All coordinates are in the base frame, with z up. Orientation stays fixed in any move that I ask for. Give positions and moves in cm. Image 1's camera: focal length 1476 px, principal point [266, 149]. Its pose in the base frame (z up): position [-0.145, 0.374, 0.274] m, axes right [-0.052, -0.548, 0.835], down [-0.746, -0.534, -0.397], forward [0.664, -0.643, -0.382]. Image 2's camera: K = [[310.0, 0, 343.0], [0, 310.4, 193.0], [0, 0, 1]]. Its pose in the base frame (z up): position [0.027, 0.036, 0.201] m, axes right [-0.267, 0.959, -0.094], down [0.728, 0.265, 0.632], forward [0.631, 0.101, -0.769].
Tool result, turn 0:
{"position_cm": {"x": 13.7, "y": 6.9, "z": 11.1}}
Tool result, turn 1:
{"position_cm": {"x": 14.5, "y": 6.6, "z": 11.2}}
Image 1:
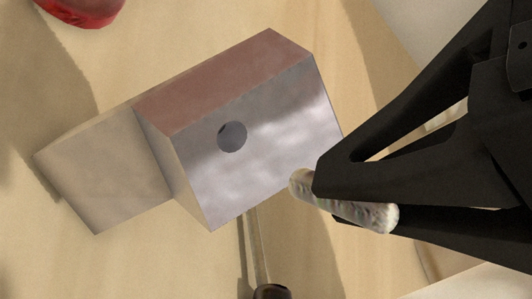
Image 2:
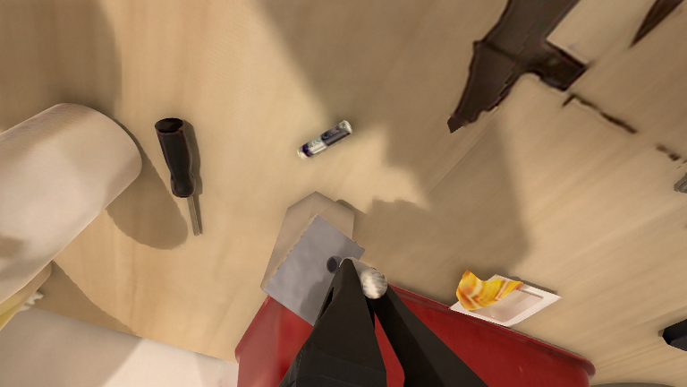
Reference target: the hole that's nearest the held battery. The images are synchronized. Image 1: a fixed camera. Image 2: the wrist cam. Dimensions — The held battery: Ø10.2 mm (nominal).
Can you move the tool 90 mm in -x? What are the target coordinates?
{"x": 5.5, "y": 6.6, "z": 11.2}

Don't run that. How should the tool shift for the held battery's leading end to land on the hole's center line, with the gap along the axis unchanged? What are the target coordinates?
{"x": 14.4, "y": 6.9, "z": 11.0}
